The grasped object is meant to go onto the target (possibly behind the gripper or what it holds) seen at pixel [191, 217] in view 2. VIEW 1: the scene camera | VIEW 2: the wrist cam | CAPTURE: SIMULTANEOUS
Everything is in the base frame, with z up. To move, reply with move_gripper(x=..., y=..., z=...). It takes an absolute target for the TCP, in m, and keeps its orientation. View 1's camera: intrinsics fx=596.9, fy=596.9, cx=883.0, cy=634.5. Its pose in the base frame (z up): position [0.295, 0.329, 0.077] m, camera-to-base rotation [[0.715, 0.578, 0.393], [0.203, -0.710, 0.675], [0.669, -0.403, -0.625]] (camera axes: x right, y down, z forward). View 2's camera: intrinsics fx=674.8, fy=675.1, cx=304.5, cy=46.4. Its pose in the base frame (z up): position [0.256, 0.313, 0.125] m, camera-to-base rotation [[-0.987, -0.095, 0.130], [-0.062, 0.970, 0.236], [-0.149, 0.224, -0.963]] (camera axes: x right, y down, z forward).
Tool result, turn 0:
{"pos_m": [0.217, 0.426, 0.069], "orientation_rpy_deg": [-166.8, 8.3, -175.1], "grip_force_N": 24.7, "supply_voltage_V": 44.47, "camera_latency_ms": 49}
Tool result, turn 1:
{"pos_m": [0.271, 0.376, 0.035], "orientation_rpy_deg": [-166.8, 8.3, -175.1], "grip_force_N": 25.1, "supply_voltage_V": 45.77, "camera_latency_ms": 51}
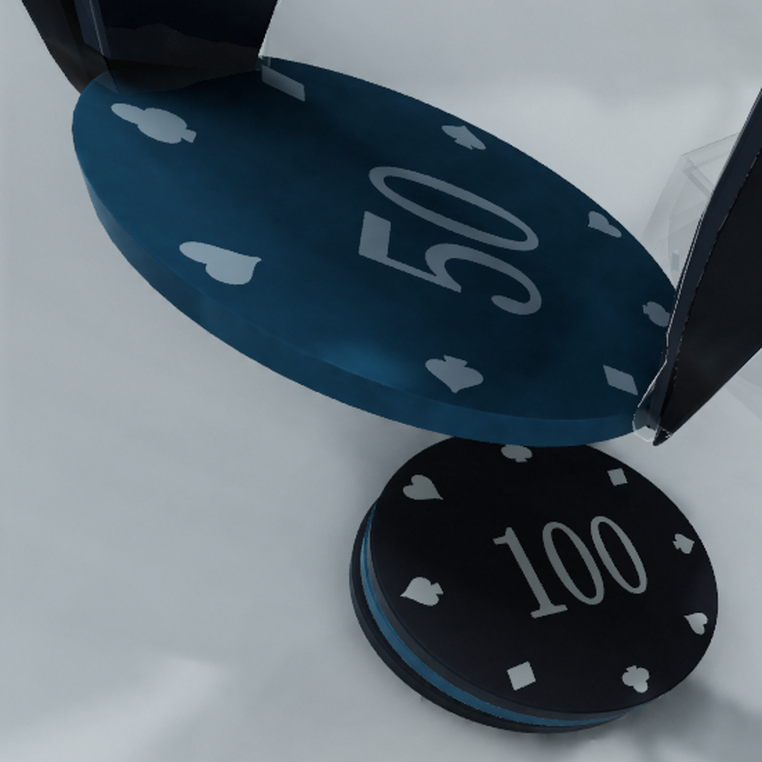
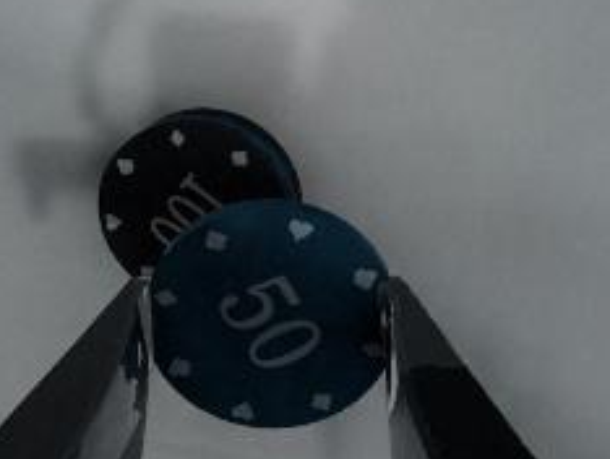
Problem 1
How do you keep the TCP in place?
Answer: move_gripper(x=0.271, y=0.376, z=0.035)

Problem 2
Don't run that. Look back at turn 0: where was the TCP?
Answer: [0.217, 0.426, 0.069]

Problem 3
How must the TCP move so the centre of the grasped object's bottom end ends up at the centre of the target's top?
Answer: move_gripper(x=0.292, y=0.375, z=0.011)
